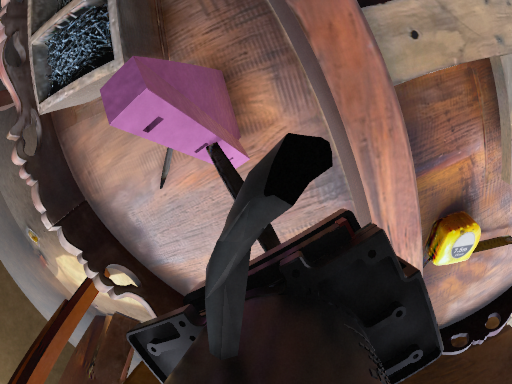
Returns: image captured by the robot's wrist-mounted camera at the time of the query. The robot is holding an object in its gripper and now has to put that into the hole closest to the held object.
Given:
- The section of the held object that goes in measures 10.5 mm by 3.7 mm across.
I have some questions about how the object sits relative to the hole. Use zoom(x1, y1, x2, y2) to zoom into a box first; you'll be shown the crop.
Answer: zoom(150, 110, 250, 210)
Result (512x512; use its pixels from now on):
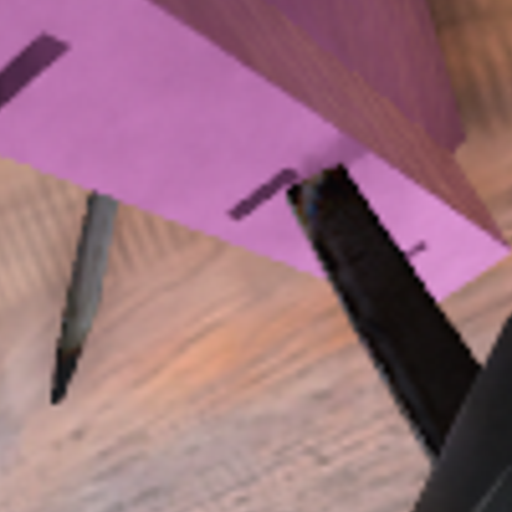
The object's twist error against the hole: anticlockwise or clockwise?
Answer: The twist error is clockwise.
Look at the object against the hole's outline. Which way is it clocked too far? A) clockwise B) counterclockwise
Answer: A
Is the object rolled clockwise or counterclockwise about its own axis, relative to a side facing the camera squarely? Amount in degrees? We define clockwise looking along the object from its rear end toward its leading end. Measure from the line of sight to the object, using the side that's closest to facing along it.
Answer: Hard to tell from this view: somewhere between 16° clockwise and 16° counterclockwise. A closer look or another angle would help.
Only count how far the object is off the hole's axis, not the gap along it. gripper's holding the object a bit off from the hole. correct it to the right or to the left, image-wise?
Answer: to the left
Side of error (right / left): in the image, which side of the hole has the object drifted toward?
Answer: Right
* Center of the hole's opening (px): [263, 194]
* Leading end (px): [313, 180]
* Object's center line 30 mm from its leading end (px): [419, 359]
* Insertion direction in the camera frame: [-0.52, -0.84, 0.16]
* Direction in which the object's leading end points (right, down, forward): [-0.52, -0.84, 0.16]
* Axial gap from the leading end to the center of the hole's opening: 0.0013 m
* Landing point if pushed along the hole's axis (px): [309, 173]
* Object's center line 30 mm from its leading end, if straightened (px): [419, 358]
